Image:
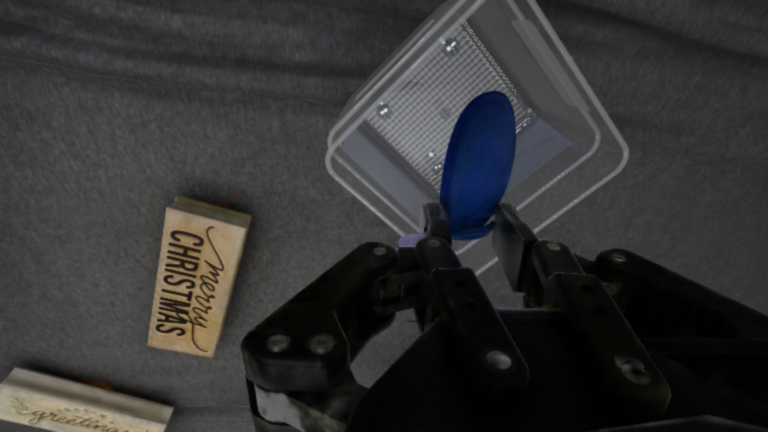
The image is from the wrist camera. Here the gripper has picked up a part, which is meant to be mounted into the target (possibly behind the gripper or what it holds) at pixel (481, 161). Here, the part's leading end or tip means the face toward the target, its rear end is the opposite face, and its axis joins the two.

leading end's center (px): (476, 171)
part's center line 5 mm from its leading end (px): (479, 175)
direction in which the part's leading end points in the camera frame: [0.00, -0.44, 0.90]
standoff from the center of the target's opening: 5.1 mm
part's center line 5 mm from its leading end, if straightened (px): (480, 176)
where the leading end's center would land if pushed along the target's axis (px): (473, 166)
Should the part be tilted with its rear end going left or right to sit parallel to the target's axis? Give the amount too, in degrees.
4 degrees right
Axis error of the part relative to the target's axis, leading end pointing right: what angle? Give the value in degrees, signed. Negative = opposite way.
4
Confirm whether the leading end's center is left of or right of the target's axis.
left
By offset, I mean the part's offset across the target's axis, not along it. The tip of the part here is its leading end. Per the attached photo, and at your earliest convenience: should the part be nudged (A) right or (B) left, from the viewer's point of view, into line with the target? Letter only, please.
A
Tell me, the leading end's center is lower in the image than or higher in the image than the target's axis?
lower
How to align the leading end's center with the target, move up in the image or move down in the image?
up
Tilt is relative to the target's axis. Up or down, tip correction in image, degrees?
Up 4°
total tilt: 6 degrees
